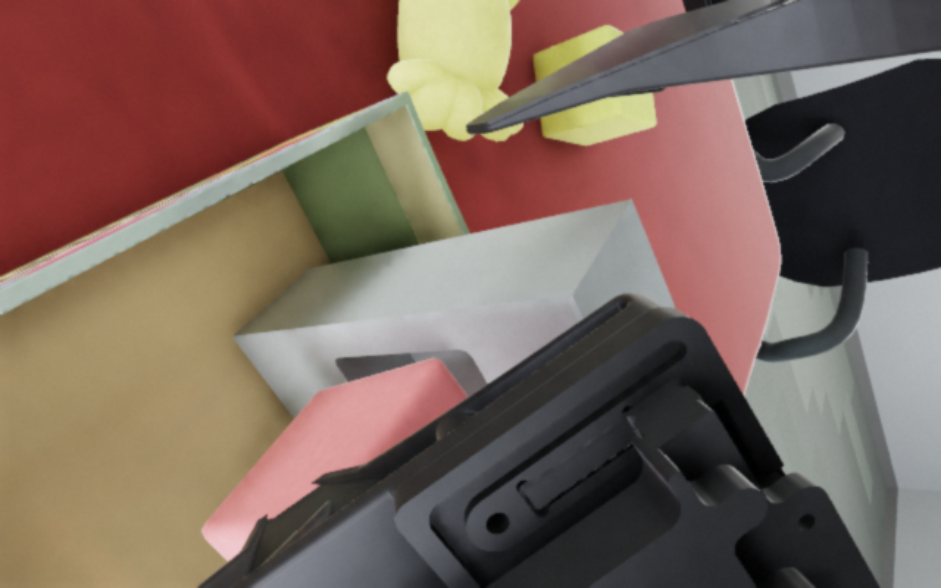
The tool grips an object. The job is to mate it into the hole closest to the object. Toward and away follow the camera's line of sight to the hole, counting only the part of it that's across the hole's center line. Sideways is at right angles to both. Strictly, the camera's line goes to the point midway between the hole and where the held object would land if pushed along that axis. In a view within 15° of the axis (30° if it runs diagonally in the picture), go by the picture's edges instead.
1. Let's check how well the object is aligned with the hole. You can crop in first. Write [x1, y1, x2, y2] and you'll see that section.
[220, 168, 640, 588]
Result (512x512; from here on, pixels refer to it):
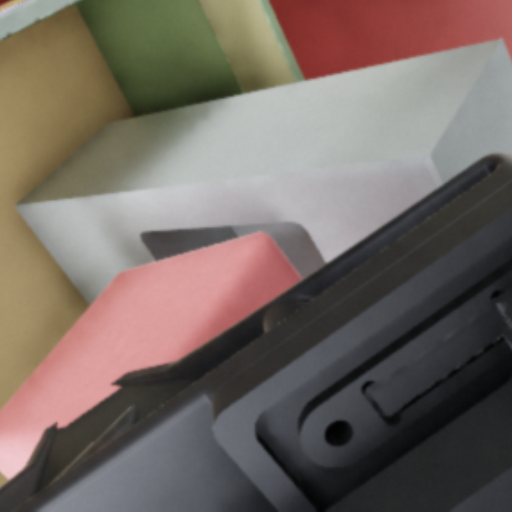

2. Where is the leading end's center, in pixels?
(254, 332)

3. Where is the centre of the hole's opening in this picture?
(267, 314)

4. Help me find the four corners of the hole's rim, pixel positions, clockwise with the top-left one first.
(136, 232), (301, 220), (407, 402), (241, 383)

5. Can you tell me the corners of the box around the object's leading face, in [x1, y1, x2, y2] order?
[121, 226, 401, 413]

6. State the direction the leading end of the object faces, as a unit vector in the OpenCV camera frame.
[0.42, -0.57, 0.70]

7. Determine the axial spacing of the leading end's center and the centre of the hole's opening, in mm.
7.4

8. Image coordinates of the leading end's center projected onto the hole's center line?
(253, 333)

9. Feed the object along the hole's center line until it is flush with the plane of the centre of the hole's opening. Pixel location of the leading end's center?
(268, 312)

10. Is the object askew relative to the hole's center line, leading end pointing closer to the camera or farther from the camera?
Farther

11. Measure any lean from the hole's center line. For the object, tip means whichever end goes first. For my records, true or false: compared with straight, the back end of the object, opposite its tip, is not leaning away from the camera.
True

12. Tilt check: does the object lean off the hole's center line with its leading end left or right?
Left

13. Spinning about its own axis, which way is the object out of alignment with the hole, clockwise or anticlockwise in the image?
It's out anticlockwise.

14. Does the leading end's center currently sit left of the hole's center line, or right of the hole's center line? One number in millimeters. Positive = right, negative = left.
+0.1

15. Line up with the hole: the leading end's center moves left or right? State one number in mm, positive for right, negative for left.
-0.1
